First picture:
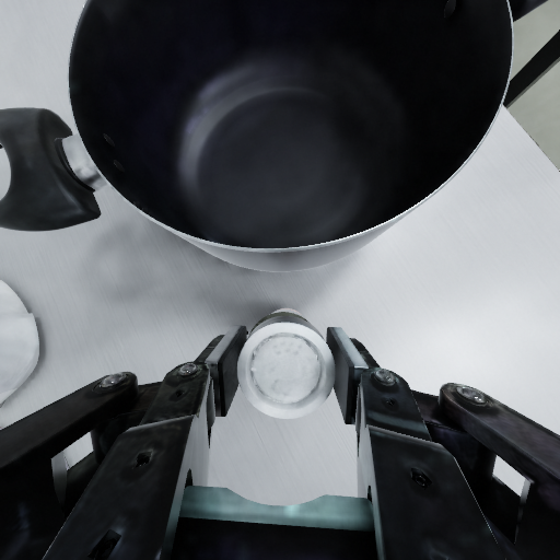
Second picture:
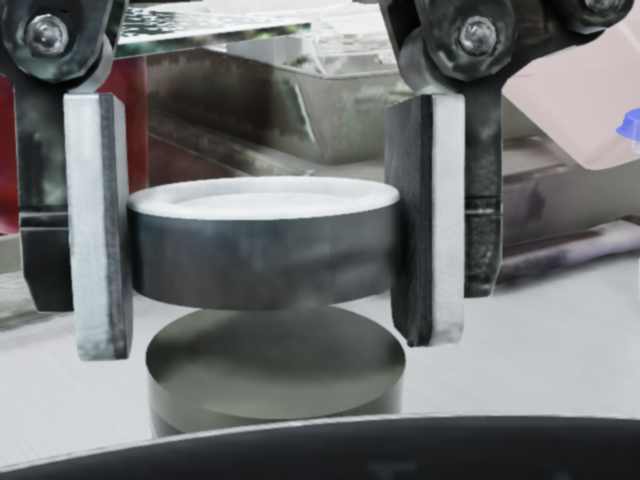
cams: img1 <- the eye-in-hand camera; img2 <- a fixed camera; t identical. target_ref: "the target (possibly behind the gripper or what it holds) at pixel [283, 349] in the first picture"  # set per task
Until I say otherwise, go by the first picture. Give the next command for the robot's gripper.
Tilt the held cap's rear end 9.5 degrees up in the image, pivoting on its leading end. Shift the held cap 1.6 mm left and 0.9 mm up in the image. Then guide it straight on.
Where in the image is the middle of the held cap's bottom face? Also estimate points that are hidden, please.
[285, 358]
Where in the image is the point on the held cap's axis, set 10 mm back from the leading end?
[285, 368]
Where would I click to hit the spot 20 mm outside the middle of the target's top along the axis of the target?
[281, 360]
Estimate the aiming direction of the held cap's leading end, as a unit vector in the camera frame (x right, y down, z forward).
[0.04, -0.05, 1.00]
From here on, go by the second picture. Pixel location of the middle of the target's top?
[276, 350]
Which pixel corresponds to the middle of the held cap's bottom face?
[267, 275]
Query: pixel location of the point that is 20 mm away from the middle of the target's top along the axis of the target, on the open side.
[279, 230]
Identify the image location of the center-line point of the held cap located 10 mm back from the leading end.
[265, 211]
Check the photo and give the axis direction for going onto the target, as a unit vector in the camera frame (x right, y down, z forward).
[-0.04, 0.94, 0.34]
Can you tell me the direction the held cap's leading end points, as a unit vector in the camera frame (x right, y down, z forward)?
[0.02, 0.98, 0.19]
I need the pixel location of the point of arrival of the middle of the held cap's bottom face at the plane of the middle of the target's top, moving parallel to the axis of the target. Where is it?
[265, 348]
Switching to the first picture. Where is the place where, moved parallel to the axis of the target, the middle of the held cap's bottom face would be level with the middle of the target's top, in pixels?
[286, 351]
